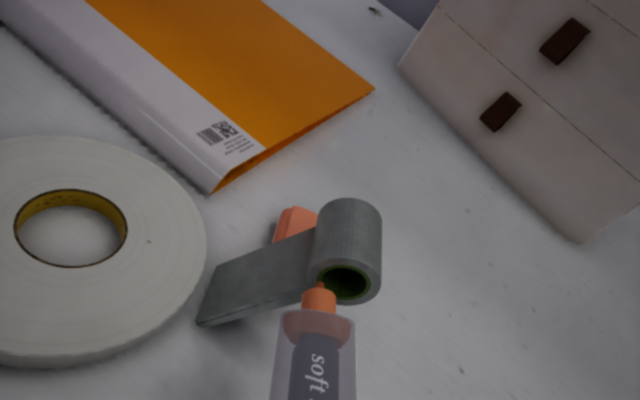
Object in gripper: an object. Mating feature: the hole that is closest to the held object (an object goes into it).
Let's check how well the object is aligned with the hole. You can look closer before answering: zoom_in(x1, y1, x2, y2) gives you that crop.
zoom_in(200, 200, 390, 390)
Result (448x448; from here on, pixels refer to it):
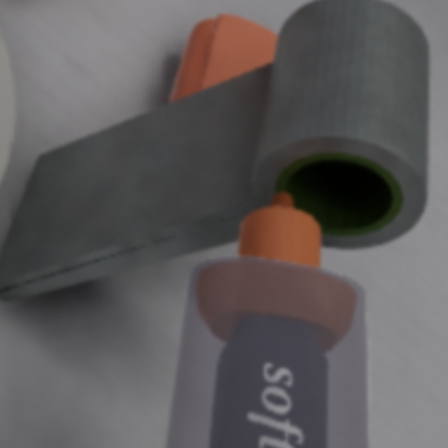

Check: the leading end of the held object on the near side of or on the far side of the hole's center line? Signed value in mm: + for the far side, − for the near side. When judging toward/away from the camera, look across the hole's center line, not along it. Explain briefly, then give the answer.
Leading end at (282, 194), hole at (338, 195)
Gap along the axis ≈ 0.7 mm
Pushed straight in, it lands at (283, 190)
Its miss has a component of 2.4 px to the far side
Scale that way ≈ 4.28 px/mm
Offset = 2.4 / 4.28 = 0.6 mm
Answer: 0.6

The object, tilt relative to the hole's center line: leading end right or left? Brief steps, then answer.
Leading end at (282, 194)
30 mm back along its center line: (272, 380)
If it were straight, that would be at (255, 377)
The difference has a component of 17.4 px right
At about 7.81 px/mm, that's 17.4 / 7.81 = 2.2 mm
Its back end leans asin(2.2 / 30) = 4° that way, so its leading end points left
Answer: left

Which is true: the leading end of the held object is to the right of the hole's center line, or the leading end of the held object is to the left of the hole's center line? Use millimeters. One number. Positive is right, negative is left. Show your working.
Leading end at (282, 194), hole at (338, 195)
Gap along the axis ≈ 0.7 mm
Pushed straight in, it lands at (283, 190)
Its miss has a component of 55.3 px left
Scale that way ≈ 6.67 px/mm
Offset = 55.3 / 6.67 = 8.3 mm
Answer: -8.3

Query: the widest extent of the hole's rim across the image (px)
107

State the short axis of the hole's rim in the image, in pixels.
69

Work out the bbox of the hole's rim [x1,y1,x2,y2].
[285, 159, 392, 229]

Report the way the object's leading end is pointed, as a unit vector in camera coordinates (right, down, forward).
[0.04, -0.65, 0.76]

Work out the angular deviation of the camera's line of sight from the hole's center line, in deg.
51
